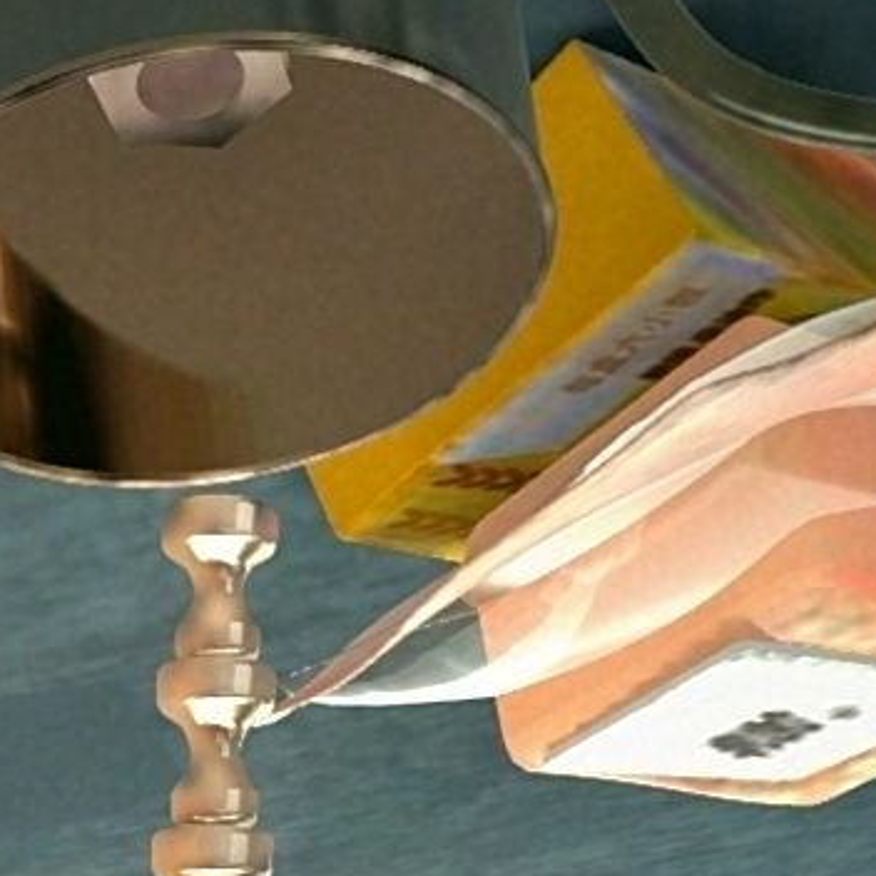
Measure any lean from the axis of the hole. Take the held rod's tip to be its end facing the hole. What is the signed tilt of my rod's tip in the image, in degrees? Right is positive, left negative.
8.5°
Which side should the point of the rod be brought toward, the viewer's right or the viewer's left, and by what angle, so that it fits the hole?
The viewer's left, 8.5°
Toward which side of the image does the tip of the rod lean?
Right
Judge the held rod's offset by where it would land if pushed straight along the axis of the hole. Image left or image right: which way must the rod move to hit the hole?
Image right
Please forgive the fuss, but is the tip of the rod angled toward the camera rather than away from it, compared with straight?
Yes
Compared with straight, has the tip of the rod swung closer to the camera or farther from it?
closer
